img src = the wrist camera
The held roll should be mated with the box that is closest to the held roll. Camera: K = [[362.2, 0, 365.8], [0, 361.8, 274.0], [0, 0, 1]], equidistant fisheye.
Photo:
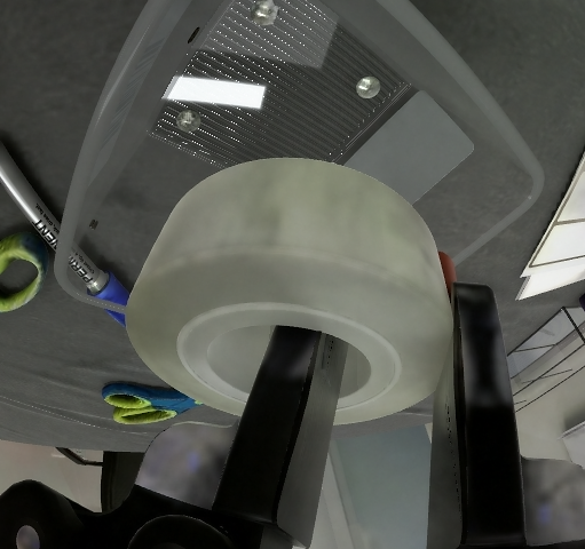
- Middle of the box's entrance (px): (299, 231)
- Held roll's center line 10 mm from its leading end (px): (298, 324)
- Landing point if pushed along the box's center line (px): (292, 217)

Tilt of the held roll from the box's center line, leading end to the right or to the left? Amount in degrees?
13° right

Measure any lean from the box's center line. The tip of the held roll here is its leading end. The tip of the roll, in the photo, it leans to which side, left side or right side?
right

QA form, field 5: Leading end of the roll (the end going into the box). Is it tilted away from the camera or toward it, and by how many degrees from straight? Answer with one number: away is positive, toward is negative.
6°

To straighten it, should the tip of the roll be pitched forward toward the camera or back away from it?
The tip should be pitched forward toward the camera.

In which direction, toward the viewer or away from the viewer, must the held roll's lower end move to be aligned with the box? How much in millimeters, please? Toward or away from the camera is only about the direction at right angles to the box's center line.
4.7 mm away

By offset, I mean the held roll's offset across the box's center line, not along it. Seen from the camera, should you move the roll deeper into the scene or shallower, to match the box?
Deeper
